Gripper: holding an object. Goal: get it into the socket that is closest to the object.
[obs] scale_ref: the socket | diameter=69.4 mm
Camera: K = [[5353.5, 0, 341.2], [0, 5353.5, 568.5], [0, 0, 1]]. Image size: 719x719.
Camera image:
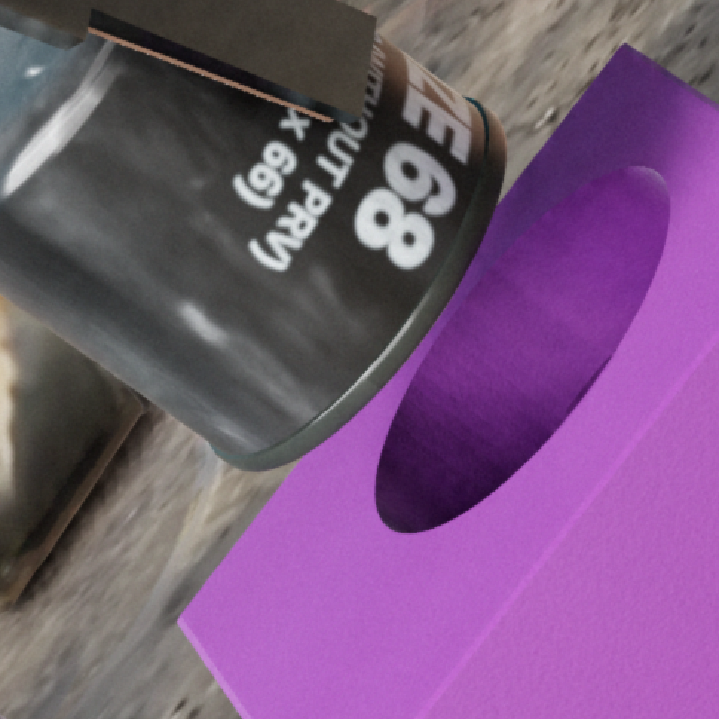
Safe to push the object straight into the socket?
No. Move the object 7.3 mm toward the top of the picture and 3.0 mm to the far side. Then guide it straight in.
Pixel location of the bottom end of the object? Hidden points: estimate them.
[369, 294]
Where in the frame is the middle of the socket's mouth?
[519, 348]
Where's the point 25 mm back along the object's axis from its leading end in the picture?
[245, 203]
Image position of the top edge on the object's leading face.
[498, 118]
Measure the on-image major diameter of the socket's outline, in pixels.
445 px
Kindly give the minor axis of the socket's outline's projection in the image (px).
154 px
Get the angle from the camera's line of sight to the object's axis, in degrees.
70°
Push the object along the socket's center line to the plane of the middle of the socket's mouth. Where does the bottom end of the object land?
[496, 390]
